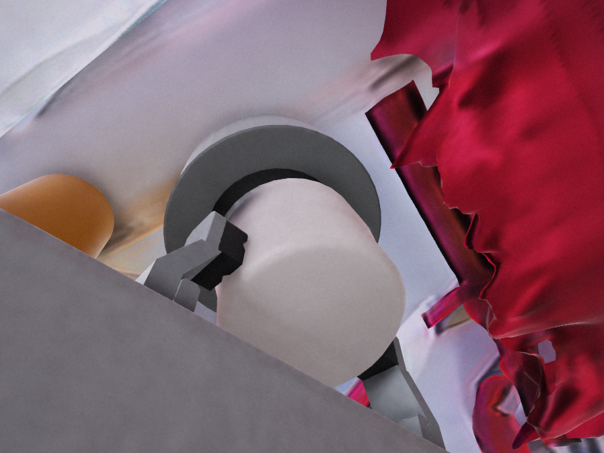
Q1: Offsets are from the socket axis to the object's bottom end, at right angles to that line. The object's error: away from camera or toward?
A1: Toward the camera.

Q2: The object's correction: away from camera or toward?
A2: Away from the camera.

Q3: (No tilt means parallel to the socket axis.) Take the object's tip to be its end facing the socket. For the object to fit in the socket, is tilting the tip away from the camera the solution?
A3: Yes

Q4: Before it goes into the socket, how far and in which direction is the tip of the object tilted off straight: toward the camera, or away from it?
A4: 2° toward the camera

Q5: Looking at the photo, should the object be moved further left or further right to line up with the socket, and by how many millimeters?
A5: Further left, 4.4 mm
